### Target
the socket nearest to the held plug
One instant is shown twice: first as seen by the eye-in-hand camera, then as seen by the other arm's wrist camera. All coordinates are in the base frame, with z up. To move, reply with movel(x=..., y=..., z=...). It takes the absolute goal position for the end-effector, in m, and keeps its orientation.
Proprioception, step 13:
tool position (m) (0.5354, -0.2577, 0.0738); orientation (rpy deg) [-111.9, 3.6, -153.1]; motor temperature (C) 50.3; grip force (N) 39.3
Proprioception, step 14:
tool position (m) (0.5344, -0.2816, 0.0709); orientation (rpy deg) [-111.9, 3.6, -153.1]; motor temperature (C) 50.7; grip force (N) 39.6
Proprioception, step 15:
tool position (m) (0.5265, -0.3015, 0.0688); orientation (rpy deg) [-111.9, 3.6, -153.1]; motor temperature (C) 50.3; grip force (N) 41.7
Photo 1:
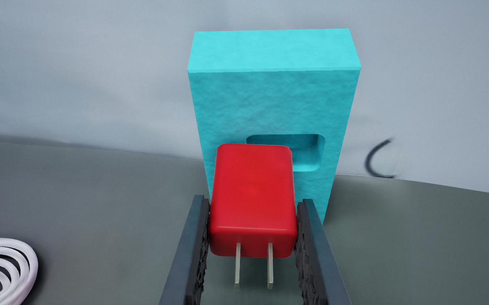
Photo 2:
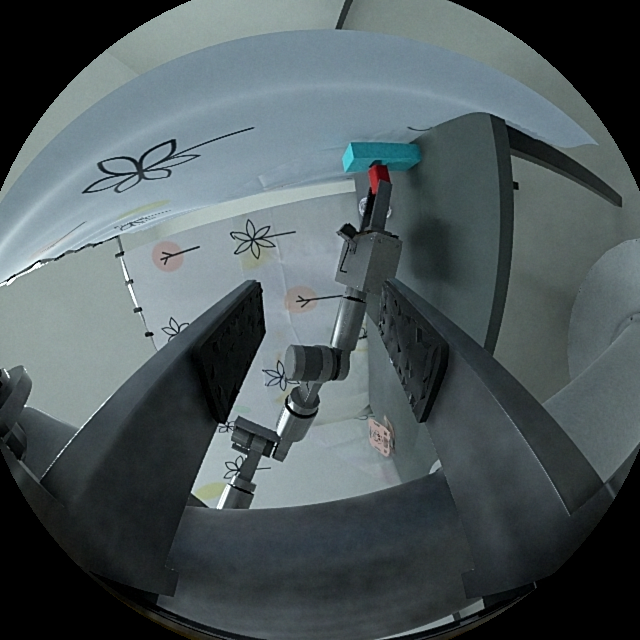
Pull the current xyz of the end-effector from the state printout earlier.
(0.5265, -0.3015, 0.0688)
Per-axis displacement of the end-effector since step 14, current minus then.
(-0.0079, -0.0199, -0.0021)
